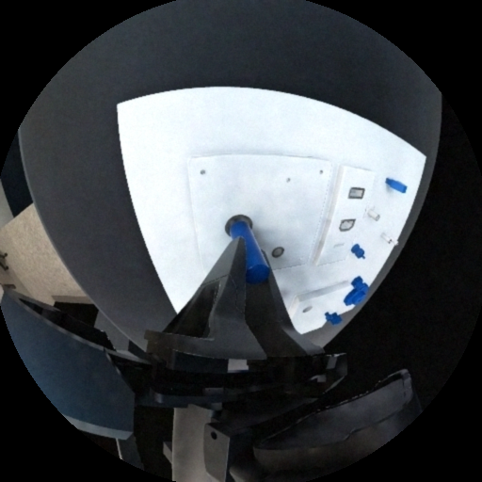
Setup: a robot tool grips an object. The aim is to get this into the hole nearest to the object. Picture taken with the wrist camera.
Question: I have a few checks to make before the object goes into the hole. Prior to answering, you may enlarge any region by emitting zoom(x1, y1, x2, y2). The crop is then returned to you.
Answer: zoom(190, 200, 290, 300)
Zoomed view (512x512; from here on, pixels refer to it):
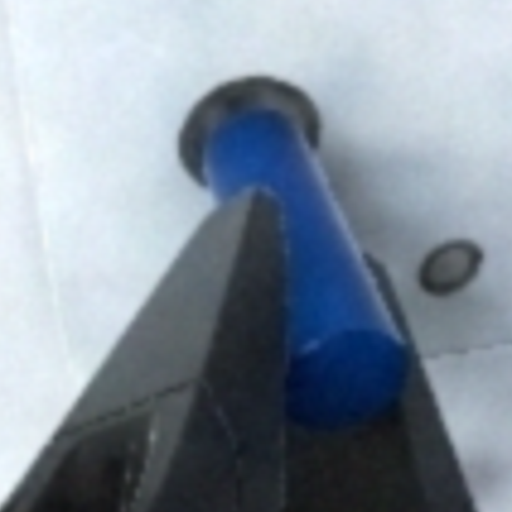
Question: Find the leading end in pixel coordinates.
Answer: [253, 152]
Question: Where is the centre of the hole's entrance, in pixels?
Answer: [250, 140]
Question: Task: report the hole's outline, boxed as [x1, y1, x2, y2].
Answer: [194, 91, 304, 187]
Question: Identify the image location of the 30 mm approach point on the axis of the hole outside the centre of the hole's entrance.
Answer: [296, 262]
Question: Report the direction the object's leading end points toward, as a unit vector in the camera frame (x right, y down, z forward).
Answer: [-0.20, -0.57, 0.79]
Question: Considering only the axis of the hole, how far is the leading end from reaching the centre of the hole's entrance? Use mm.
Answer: 1 mm
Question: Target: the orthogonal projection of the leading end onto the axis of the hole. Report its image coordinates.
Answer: [250, 142]
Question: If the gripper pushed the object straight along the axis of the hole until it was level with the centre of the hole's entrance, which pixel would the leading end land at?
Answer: [252, 150]
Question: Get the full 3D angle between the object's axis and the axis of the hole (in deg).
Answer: 0
